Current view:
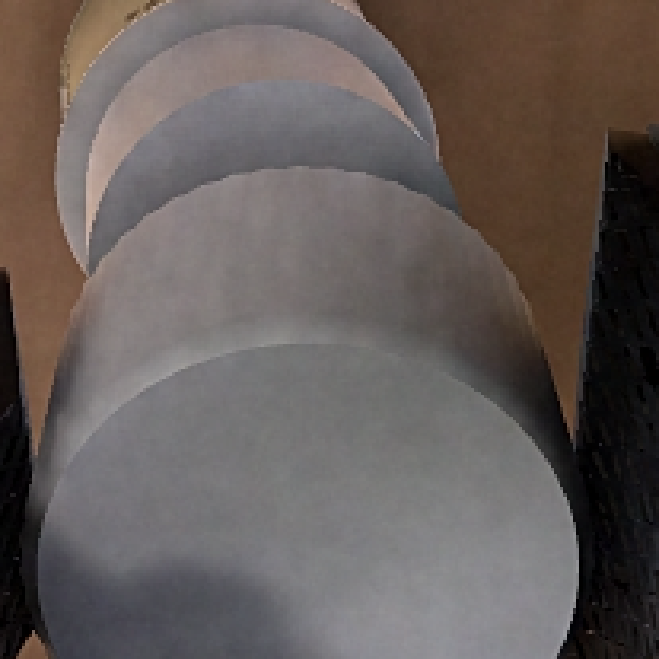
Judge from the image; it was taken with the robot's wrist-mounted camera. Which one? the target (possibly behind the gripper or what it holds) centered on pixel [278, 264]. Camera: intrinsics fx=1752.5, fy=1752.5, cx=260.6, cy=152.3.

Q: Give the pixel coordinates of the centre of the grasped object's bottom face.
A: (300, 388)
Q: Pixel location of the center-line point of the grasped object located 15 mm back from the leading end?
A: (304, 501)
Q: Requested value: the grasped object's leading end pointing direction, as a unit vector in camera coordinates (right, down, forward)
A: [0.00, -0.38, 0.92]
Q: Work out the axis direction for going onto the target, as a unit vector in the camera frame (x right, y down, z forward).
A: [-0.10, -0.27, 0.96]
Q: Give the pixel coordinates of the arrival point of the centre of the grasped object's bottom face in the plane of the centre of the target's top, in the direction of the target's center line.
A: (276, 309)
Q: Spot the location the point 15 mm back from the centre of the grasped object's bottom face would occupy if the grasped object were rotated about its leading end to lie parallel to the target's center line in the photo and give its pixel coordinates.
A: (327, 477)
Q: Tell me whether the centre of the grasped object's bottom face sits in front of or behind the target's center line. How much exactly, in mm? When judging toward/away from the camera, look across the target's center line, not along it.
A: 3.8 mm behind
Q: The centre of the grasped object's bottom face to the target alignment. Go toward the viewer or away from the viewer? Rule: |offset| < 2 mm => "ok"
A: toward
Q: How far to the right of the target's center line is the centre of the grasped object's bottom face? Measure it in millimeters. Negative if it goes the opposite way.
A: -1.3
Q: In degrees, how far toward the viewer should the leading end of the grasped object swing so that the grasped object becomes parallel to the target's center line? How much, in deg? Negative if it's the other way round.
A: -5
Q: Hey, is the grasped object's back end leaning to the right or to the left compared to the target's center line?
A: left
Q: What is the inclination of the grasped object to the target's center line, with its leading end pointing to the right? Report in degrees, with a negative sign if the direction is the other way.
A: 7
